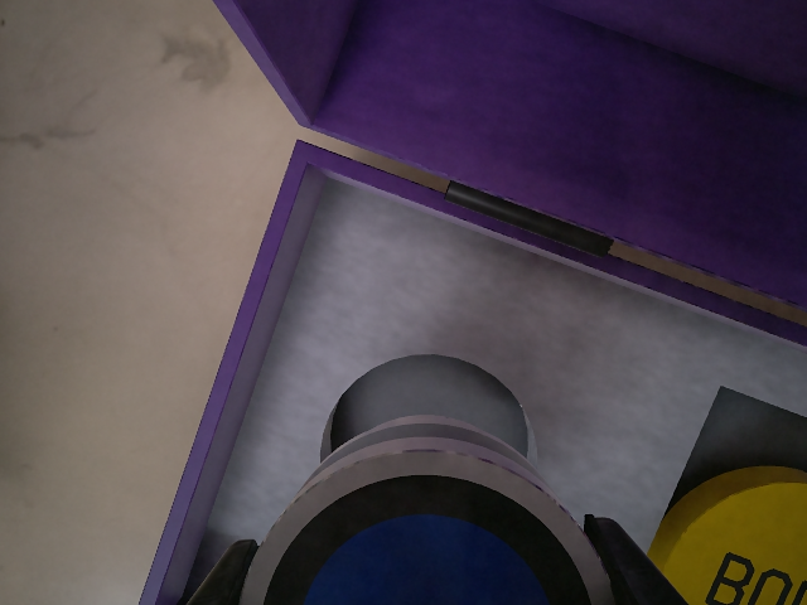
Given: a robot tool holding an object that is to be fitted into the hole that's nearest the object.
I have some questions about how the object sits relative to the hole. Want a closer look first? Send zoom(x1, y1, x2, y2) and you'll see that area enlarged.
zoom(290, 155, 740, 605)
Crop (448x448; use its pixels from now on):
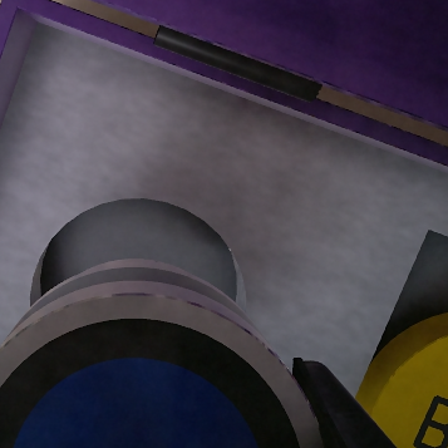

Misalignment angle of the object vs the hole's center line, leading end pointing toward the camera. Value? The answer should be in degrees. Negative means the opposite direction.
-7

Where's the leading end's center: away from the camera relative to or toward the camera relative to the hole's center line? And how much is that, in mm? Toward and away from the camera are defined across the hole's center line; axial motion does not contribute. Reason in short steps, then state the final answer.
Leading end at [135, 370], hole at [137, 305]
Gap along the axis ≈ 27.4 mm
Pushed straight in, it lands at [136, 321]
Its miss has a component of 16.3 px away from the camera
Scale that way ≈ 3.63 px/mm
Offset = 16.3 / 3.63 = 4.5 mm
=> away, 4.5 mm

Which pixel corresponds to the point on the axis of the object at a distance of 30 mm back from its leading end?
[135, 434]

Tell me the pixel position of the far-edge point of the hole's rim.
[134, 409]

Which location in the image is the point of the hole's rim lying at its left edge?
[29, 300]

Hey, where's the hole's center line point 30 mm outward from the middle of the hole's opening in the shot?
[135, 356]

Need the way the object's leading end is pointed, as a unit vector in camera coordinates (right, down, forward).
[0.04, 0.03, 1.00]

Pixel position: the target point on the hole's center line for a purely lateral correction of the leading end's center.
[135, 350]
